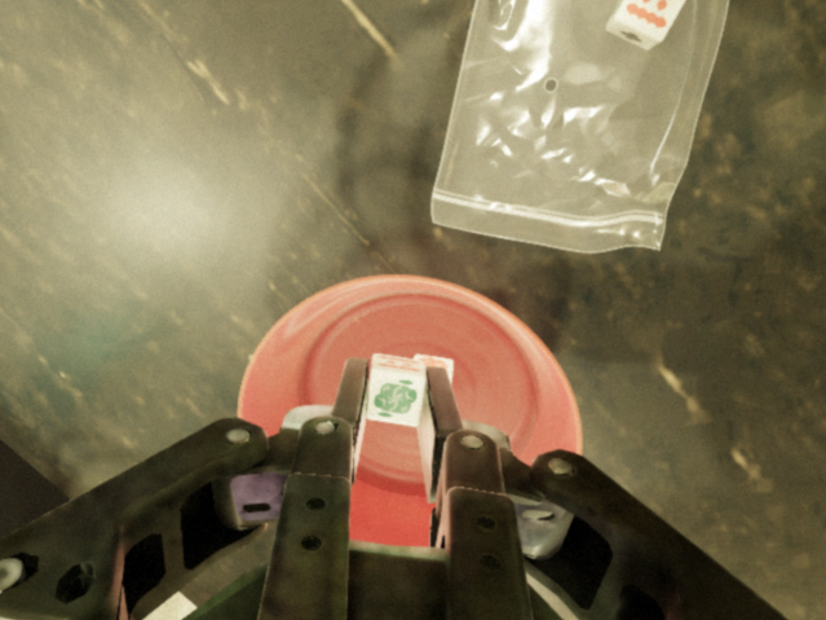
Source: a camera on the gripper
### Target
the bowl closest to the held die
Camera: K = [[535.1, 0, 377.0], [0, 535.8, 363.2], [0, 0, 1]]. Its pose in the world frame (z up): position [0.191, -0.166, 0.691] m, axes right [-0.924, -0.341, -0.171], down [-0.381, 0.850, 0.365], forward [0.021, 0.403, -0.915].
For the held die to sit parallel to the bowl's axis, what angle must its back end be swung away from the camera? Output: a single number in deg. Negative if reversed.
8
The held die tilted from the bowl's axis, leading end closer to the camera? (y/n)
No
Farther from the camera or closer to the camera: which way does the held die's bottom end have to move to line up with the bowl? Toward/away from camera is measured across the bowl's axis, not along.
Farther
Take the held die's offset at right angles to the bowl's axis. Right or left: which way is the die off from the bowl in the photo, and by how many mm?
Left, 7.9 mm
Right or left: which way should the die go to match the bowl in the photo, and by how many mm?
Right, 7.9 mm
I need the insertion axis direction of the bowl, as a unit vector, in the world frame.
[0.00, 0.00, -1.00]
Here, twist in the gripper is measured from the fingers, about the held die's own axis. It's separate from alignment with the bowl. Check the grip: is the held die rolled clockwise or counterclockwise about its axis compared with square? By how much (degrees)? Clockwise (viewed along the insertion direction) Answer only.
Clockwise, 1 deg
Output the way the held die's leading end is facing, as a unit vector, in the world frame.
[0.11, 0.15, -0.98]
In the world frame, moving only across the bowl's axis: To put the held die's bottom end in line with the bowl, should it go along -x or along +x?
-x
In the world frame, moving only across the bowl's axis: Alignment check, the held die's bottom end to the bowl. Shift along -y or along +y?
+y
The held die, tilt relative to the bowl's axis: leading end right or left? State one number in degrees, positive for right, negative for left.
-7
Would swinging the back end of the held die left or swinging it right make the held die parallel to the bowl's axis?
Left
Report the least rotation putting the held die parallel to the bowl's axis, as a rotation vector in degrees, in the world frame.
[-8, 6, 0]
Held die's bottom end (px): (394, 380)
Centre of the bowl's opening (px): (399, 447)
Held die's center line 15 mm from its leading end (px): (395, 396)
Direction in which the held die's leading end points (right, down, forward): [0.02, -0.28, 0.96]
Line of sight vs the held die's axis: 18 deg
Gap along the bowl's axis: 7.8 mm
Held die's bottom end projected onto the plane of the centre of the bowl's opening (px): (398, 370)
